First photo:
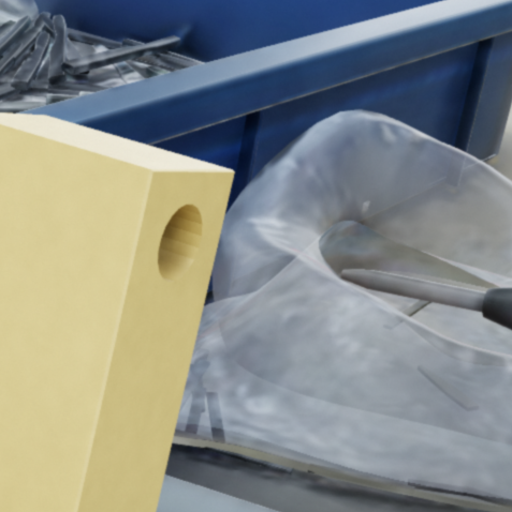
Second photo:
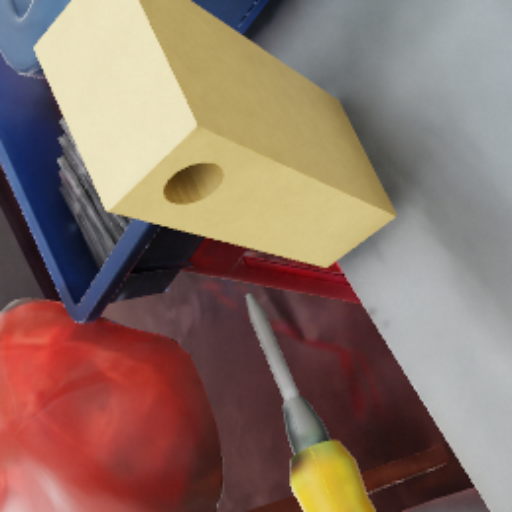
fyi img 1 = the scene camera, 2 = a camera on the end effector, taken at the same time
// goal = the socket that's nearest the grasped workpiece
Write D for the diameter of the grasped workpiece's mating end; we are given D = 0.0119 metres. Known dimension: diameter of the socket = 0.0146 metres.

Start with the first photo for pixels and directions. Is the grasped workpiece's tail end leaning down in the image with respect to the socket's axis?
no

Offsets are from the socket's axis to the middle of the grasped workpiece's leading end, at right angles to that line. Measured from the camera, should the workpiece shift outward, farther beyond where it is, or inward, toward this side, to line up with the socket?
Inward

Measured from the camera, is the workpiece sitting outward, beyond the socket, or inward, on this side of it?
Outward
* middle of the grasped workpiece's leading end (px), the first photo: [342, 274]
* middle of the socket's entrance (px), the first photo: [180, 243]
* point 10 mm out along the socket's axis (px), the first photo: [227, 258]
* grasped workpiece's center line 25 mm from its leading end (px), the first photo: [480, 301]
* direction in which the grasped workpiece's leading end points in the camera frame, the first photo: [-0.85, -0.18, 0.50]
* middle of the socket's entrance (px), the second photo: [193, 184]
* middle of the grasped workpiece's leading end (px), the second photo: [249, 295]
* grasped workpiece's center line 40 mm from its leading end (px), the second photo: [318, 461]
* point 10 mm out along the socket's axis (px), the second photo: [211, 221]
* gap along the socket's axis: 31 mm
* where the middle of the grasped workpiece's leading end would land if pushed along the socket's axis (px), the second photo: [192, 174]
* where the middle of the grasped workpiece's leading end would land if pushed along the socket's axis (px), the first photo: [191, 226]

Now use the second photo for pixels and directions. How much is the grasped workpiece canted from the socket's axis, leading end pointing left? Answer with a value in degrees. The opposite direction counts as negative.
-2

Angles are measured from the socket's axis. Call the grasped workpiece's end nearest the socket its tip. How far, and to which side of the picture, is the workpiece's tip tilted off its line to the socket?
2° to the right

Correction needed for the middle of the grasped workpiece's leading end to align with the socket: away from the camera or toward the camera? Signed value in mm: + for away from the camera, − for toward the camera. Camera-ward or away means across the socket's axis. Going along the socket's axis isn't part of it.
4

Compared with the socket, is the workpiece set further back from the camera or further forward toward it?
Further forward
